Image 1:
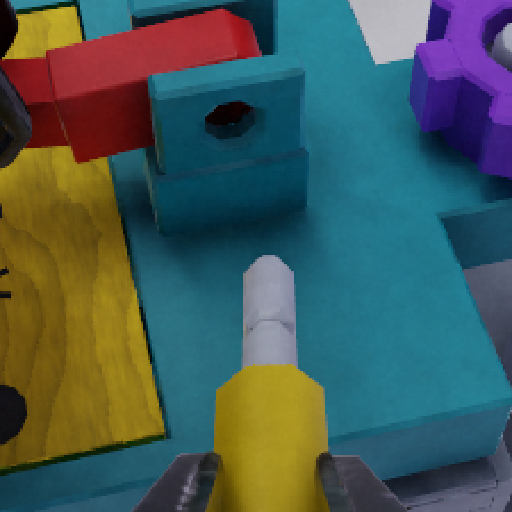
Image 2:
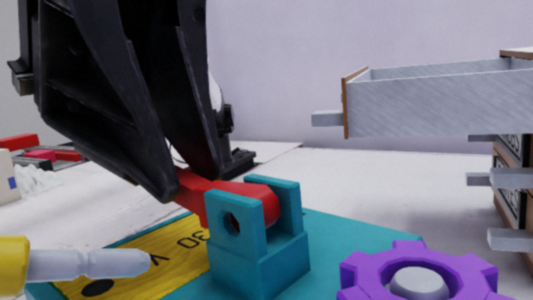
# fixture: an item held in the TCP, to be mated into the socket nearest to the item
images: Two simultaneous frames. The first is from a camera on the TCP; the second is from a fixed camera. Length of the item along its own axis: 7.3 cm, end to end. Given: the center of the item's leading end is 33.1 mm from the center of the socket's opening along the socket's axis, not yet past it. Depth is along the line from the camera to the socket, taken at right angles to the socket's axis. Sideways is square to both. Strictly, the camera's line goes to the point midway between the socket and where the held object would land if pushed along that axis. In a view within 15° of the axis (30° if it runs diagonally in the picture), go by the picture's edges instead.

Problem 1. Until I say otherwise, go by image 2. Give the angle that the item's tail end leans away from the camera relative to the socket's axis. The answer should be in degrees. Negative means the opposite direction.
0
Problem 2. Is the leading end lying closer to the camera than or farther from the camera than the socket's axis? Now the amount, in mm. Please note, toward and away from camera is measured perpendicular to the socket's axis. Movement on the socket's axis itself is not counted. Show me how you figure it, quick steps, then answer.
Image 2: leading end at (148, 262), socket at (228, 225)
Image 1: leading end at (268, 267), socket at (232, 125)
Let g be the gap along the axis, d the offset away from image 2's camera, and s the offset downward in image 2
s ≈ -1.0 mm
In image 2 it looks 27.7 mm out along the axis: 0.84 g + 0.55 d = 27.7
In image 1 it looks -0.5 mm across the axis (right is positive): -0.94 d + 0.34 s = -0.5
Solving: g = 32.9 mm, d = 0.2 mm
So: 0.2 mm farther
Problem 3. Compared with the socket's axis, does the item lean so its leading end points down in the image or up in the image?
Down
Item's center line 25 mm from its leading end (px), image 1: (270, 362)
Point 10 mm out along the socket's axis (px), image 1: (243, 166)
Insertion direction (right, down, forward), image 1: [-0.23, -0.80, 0.56]
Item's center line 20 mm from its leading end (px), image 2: (79, 264)
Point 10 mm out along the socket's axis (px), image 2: (207, 236)
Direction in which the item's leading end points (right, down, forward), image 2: [0.81, 0.14, 0.57]
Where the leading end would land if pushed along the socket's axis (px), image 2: (227, 223)
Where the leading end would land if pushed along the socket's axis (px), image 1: (228, 123)
